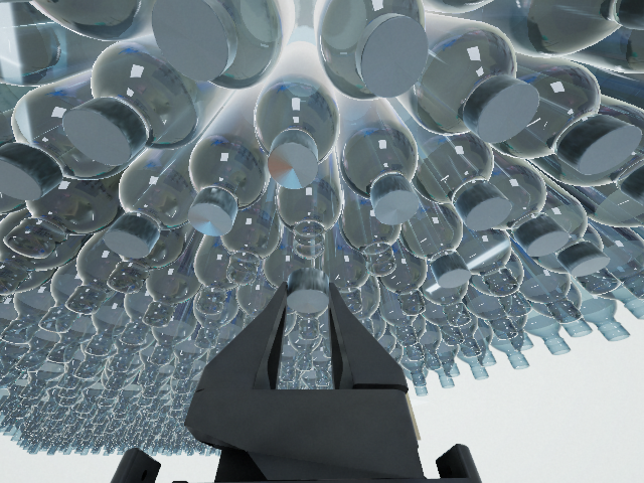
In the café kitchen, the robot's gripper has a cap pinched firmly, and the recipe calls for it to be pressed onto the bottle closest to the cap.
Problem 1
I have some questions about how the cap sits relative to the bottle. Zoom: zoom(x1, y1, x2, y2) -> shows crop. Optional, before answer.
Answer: zoom(240, 220, 350, 330)
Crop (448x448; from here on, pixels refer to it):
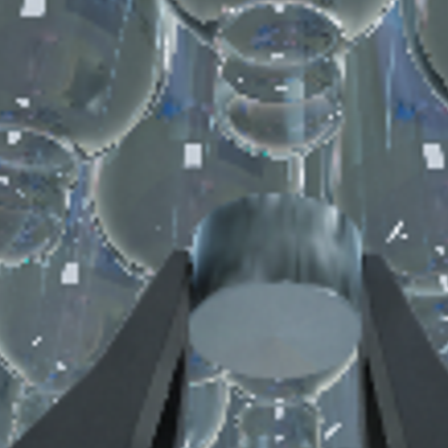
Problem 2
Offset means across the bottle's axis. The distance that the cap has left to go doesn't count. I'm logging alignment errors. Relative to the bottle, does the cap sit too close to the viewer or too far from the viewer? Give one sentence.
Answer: It sits too far from the viewer.
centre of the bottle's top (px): [280, 115]
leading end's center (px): [277, 245]
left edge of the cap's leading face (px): [193, 244]
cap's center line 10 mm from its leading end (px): [276, 296]
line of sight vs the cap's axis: 54°
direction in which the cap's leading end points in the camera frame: [-0.02, -0.71, 0.71]
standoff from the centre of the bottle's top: 28.0 mm
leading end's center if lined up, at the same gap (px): [279, 238]
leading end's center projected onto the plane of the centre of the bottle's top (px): [278, 122]
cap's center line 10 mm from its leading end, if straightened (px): [277, 296]
